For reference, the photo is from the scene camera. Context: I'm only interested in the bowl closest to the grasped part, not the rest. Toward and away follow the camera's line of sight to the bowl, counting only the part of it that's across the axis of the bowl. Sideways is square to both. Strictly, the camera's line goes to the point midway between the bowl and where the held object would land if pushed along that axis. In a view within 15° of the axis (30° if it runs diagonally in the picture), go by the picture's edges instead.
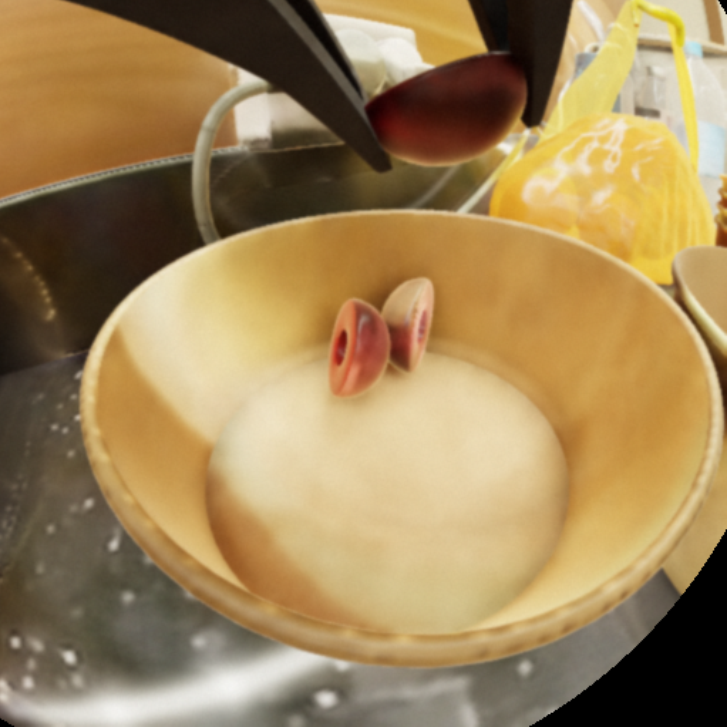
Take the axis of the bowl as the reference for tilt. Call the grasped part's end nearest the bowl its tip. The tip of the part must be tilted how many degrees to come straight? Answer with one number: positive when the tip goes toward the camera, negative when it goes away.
-4°
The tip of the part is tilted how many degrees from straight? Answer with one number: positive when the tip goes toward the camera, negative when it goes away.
+4°
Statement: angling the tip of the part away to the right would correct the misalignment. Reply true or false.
false
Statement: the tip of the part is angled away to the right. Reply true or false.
true
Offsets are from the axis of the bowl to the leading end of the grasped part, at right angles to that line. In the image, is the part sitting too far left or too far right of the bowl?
Right
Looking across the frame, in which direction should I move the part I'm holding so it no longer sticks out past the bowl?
To the left.
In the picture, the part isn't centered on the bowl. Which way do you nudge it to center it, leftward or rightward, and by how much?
Leftward, 10.5 mm
